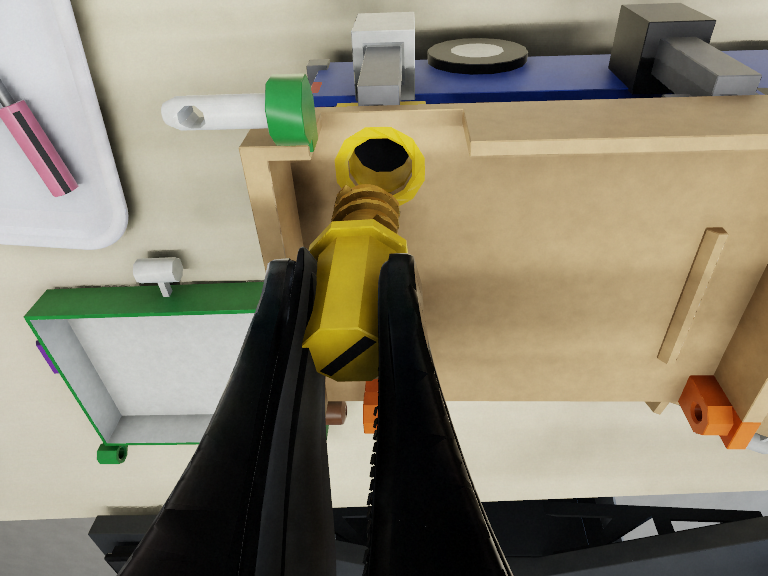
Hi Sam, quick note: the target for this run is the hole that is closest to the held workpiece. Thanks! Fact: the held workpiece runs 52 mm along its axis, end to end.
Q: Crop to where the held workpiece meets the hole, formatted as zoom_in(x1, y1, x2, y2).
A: zoom_in(200, 100, 540, 440)
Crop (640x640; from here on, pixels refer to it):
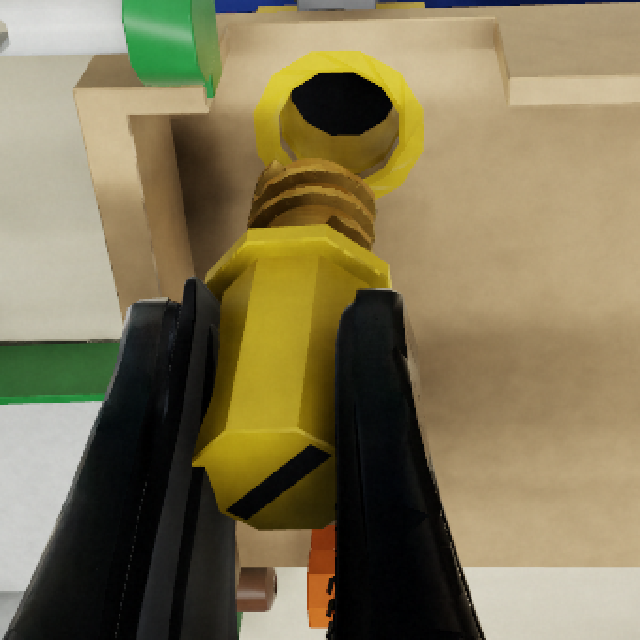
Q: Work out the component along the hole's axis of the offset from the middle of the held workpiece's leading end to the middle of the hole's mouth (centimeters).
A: 1.8
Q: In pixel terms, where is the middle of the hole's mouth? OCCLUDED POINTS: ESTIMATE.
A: (338, 132)
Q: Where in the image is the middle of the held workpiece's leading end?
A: (316, 196)
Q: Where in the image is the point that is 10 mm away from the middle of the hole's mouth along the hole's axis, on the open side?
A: (336, 161)
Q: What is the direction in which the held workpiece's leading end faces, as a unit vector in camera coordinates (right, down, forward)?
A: [0.06, -0.73, 0.68]
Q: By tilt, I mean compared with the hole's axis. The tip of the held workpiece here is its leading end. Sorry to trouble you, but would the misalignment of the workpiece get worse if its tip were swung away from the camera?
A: No
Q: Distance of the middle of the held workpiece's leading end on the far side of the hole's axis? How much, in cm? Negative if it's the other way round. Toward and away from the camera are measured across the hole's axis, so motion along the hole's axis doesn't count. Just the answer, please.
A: 0.2
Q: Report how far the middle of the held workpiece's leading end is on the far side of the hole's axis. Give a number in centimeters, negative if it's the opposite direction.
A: 0.2
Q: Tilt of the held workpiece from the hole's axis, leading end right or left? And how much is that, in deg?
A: 1° right
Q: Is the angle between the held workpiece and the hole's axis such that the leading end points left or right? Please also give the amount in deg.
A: 1° right
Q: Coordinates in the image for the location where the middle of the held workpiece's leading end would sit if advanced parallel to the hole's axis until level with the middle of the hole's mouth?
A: (322, 142)
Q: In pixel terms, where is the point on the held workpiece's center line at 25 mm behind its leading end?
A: (299, 314)
